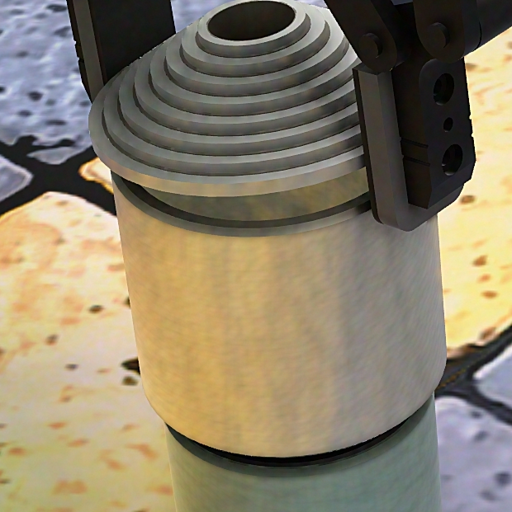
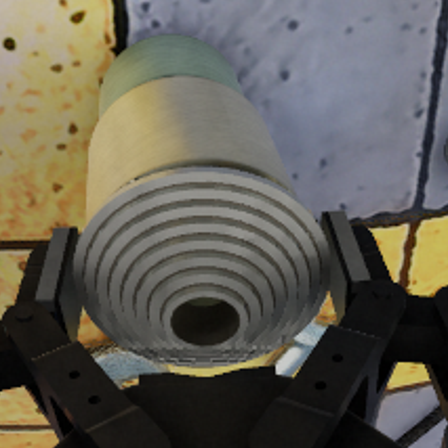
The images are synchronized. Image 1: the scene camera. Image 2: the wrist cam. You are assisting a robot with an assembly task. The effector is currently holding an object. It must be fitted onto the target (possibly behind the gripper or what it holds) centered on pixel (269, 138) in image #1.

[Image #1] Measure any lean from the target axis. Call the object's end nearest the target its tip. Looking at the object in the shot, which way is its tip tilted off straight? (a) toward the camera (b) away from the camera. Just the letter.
a
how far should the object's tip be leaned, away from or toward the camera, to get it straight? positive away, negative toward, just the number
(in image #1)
+5.0°
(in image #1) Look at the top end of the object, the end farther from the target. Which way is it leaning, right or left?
Left
